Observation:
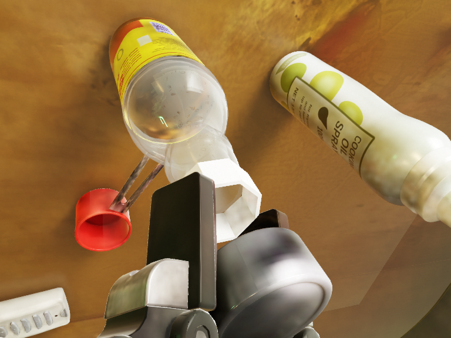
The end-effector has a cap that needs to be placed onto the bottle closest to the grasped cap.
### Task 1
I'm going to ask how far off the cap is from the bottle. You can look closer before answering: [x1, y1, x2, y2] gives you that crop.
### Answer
[110, 88, 360, 338]
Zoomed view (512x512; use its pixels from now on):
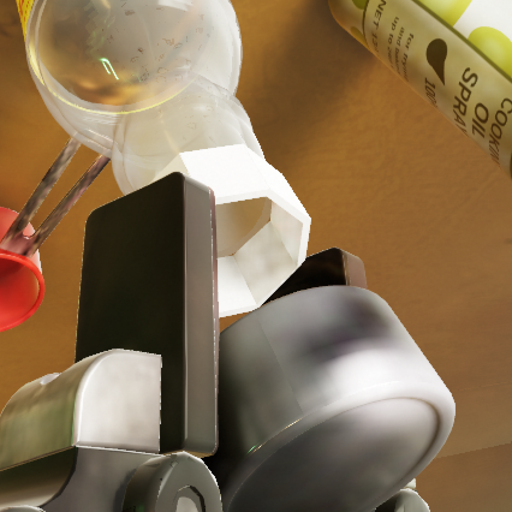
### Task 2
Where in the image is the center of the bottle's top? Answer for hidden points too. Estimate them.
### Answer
(231, 259)
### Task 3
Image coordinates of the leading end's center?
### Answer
(284, 368)
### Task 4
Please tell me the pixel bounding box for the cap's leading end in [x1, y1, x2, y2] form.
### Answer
[167, 281, 391, 443]
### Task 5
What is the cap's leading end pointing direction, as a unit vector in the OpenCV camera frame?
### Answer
[-0.36, -0.59, 0.72]
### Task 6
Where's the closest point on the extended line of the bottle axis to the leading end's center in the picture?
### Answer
(283, 369)
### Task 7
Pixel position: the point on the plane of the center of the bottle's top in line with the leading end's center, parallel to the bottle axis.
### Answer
(231, 258)
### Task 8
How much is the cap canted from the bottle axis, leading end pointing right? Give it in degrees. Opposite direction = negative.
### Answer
-1
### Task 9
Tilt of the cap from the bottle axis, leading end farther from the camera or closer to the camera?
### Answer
closer
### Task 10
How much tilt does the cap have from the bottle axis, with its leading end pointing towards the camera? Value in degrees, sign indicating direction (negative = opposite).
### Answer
4
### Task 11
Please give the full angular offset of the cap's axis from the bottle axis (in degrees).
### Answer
4
